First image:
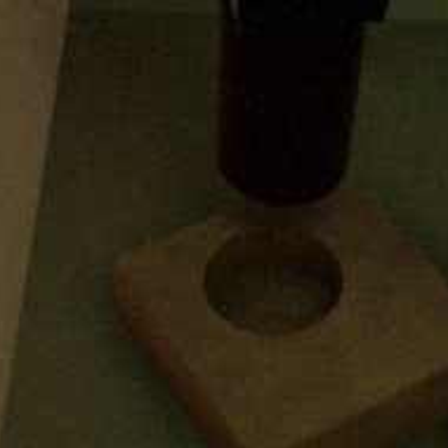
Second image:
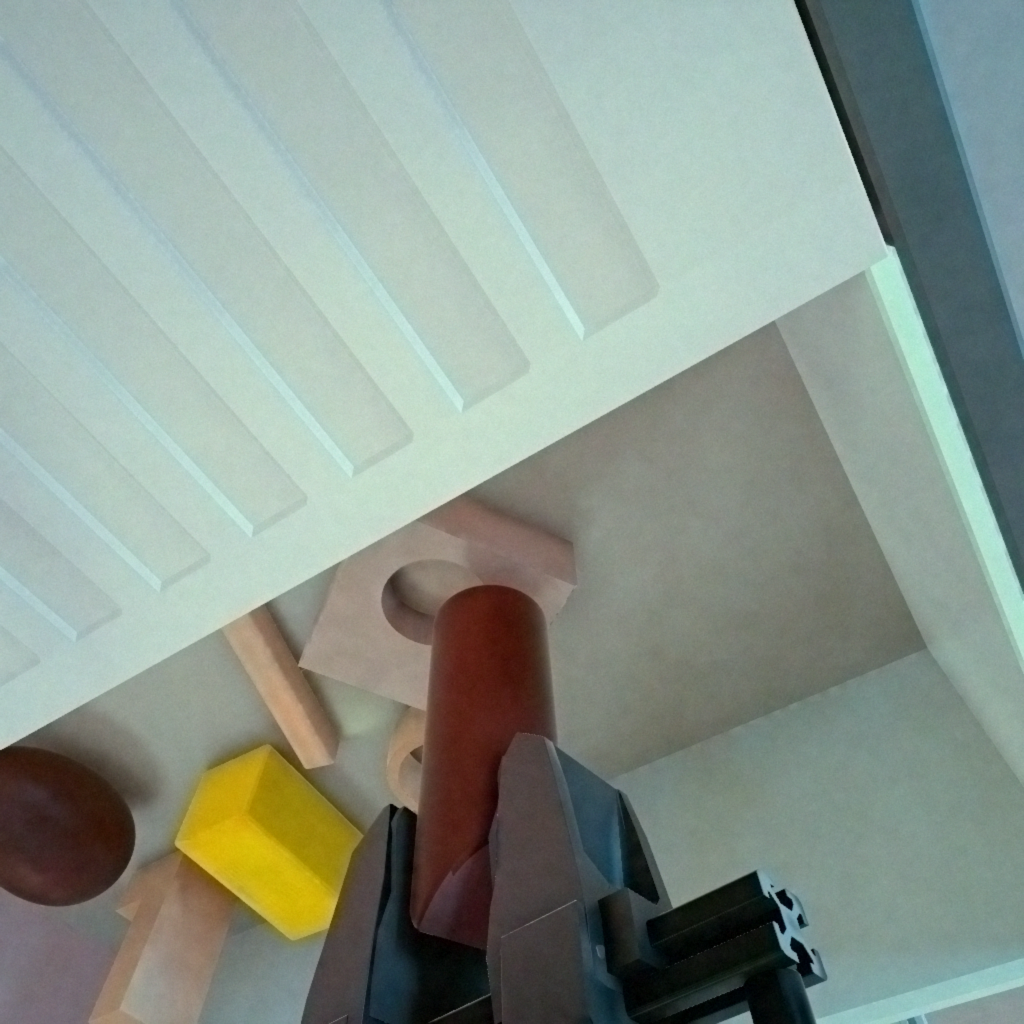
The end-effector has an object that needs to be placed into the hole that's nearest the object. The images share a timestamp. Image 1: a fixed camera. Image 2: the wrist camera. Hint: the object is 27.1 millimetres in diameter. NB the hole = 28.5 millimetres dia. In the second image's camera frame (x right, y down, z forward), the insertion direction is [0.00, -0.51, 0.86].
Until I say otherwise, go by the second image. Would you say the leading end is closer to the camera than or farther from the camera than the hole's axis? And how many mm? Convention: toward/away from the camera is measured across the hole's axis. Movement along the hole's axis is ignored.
closer, 9 mm
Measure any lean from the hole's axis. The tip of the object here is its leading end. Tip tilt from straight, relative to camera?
4° toward the camera.
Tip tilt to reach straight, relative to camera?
4° away from the camera.
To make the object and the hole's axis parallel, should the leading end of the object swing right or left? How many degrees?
right, 2°
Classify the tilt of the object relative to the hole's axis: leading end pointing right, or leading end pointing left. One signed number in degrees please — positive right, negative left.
-2
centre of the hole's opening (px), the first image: (273, 279)
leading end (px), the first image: (282, 157)
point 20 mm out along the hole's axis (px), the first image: (270, 213)
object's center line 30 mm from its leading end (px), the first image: (290, 43)
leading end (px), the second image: (490, 627)
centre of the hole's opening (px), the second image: (435, 603)
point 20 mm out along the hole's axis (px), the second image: (428, 654)
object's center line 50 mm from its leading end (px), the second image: (491, 811)
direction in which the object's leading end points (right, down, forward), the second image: [-0.03, -0.56, 0.83]
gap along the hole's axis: 19 mm
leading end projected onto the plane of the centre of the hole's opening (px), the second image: (492, 581)
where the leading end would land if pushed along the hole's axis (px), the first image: (283, 219)
